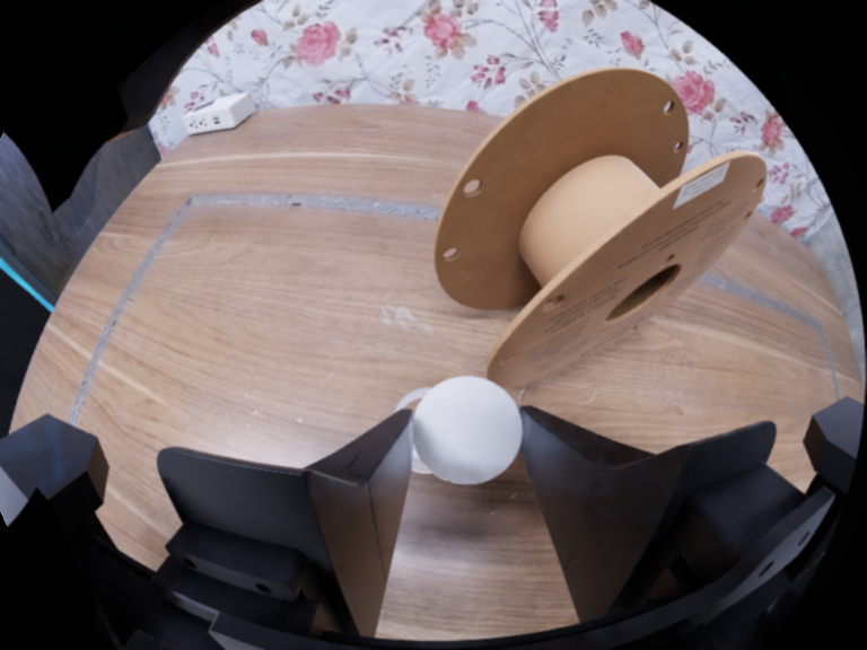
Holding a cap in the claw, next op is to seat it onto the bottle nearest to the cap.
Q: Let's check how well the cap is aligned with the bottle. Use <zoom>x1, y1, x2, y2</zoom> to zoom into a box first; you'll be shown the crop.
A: <zoom>310, 340, 540, 570</zoom>
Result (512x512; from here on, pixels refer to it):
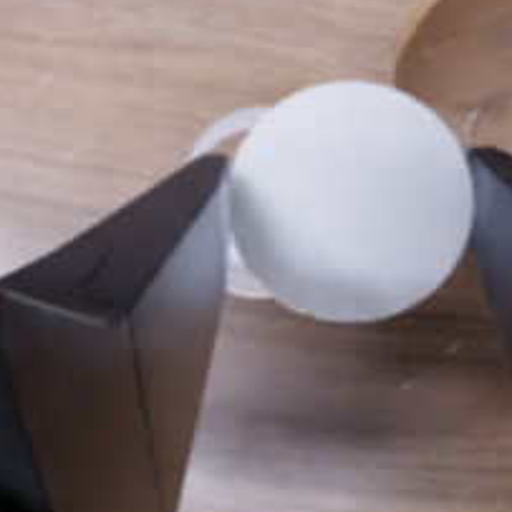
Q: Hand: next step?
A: Swing the cap's upper end 2° toward the top of the picture, pivoting on its bottom. Shift the cap 13.1 mm to the left and 11.2 mm toward the top of the picture. Then slide it straight on.
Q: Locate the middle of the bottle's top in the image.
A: (261, 176)
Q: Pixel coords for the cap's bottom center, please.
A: (341, 212)
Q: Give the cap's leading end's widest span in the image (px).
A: 217
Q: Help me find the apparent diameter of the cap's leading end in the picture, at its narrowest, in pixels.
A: 210
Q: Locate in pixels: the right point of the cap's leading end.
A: (447, 208)
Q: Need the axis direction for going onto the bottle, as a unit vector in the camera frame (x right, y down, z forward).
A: [-0.03, 0.47, 0.88]
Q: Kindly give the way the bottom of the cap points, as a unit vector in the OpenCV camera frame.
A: [-0.01, 0.44, 0.90]
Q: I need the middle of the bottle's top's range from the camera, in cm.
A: 14.9 cm
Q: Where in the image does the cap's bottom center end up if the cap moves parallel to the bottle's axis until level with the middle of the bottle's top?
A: (327, 230)
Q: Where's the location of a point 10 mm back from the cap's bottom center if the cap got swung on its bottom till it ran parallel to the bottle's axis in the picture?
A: (348, 202)
